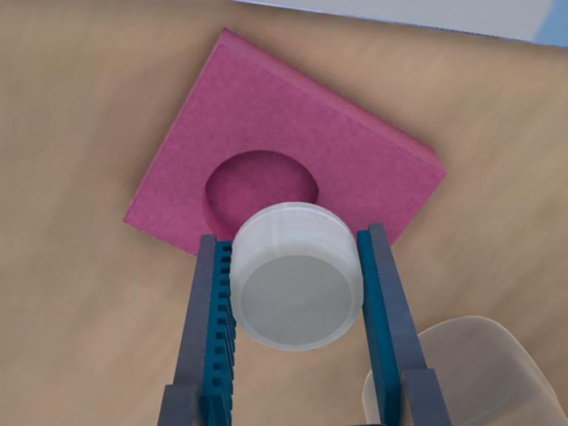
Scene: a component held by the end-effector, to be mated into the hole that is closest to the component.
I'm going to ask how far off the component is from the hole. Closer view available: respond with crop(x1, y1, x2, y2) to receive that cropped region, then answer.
crop(160, 30, 480, 350)
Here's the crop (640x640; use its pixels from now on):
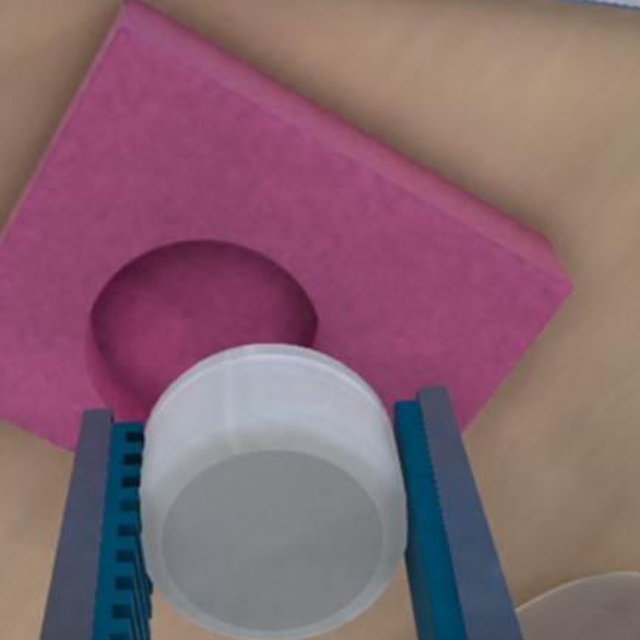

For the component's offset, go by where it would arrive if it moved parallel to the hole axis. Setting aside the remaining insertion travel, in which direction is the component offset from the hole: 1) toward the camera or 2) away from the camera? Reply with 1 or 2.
2

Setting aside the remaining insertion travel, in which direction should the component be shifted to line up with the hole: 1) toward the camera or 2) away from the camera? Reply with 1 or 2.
1

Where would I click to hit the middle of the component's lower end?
x=267, y=445

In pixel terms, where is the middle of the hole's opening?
x=203, y=350

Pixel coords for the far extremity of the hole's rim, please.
x=205, y=452

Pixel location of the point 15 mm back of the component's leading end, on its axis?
x=270, y=510

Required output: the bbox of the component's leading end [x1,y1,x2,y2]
[148, 338, 388, 542]

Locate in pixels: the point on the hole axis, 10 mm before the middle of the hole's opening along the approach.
x=202, y=383

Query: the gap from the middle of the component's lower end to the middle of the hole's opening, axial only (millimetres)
23.8

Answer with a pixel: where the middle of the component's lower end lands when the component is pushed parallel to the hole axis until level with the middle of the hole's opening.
x=263, y=360

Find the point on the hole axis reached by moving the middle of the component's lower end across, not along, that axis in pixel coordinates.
x=200, y=433
